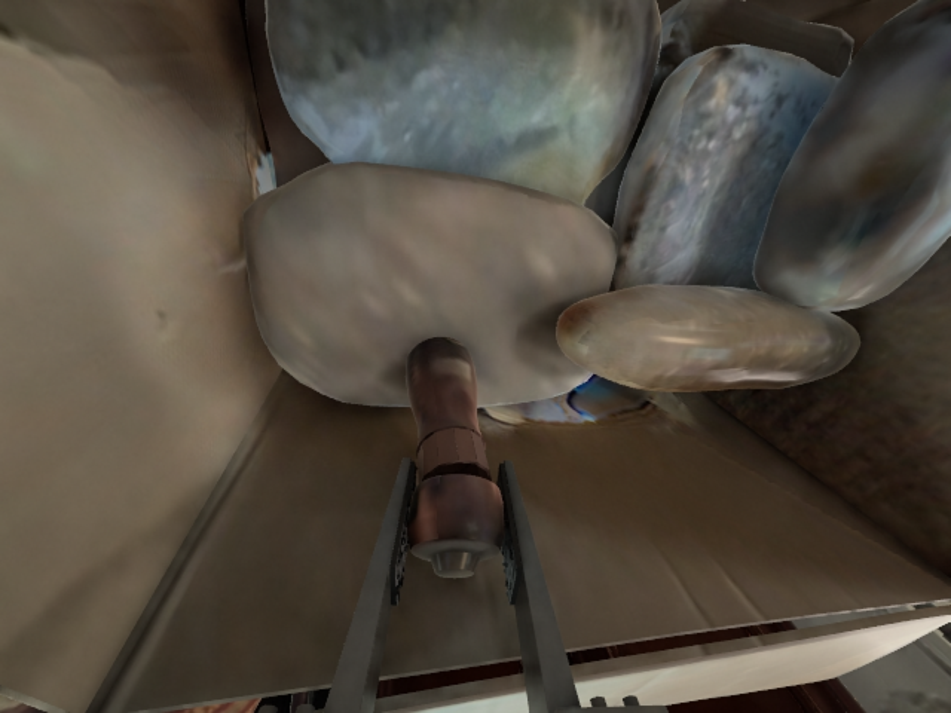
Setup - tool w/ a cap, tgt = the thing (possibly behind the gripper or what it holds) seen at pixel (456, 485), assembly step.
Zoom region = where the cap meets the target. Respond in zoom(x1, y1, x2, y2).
zoom(360, 410, 560, 610)
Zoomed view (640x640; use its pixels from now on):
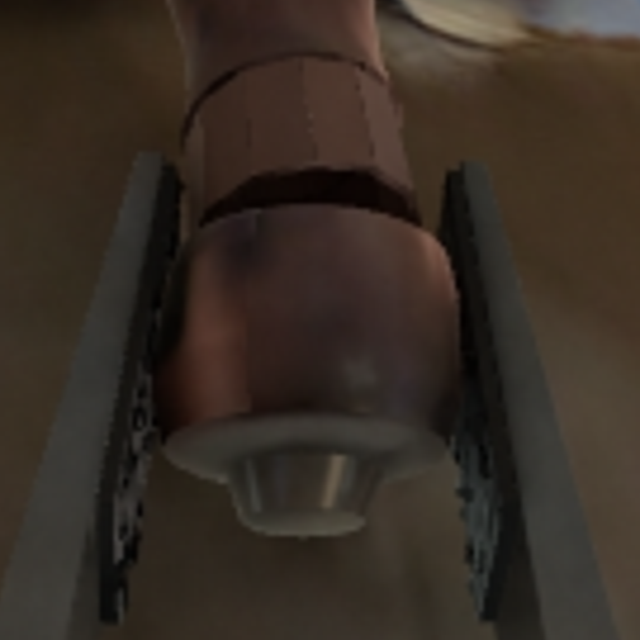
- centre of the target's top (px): x=309, y=241
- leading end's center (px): x=311, y=266
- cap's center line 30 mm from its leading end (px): x=303, y=517
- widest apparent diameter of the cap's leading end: 276 px
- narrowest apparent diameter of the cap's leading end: 115 px
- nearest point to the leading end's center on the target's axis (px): x=314, y=276
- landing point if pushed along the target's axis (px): x=307, y=231
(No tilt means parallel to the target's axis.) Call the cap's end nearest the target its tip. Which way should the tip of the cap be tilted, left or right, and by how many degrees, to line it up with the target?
Left, 10 degrees
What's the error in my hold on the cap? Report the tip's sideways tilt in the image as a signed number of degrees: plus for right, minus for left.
10°
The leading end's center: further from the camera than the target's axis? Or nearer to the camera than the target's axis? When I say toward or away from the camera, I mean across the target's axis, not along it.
nearer
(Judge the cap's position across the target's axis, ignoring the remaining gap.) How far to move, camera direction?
2.3 mm away from the camera.
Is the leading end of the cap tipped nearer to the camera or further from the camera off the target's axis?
nearer
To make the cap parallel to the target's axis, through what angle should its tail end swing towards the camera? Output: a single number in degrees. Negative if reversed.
12
